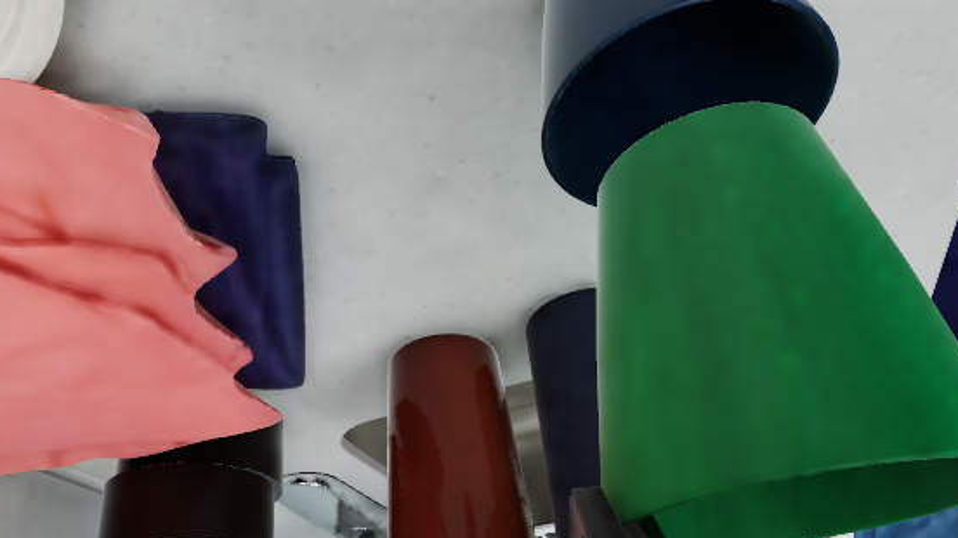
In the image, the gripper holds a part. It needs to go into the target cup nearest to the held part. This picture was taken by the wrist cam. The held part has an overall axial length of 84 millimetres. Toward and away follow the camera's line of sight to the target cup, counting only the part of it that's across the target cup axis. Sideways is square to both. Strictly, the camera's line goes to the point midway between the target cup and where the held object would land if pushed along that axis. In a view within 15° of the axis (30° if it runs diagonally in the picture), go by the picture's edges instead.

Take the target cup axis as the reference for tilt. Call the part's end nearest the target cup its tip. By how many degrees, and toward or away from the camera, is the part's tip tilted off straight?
5 degrees, toward the camera.
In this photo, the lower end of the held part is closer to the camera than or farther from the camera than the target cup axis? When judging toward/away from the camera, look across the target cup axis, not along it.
Closer
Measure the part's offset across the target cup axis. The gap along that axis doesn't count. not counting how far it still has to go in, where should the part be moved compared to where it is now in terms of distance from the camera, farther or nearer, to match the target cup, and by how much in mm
farther, 16.2 mm
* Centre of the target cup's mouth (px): [684, 120]
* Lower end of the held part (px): [702, 176]
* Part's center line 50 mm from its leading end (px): [757, 363]
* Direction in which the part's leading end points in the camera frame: [-0.10, -0.92, 0.39]
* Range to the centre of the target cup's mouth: 23.8 cm
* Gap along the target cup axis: 33.1 mm
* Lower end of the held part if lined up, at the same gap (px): [713, 213]
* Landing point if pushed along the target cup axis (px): [672, 80]
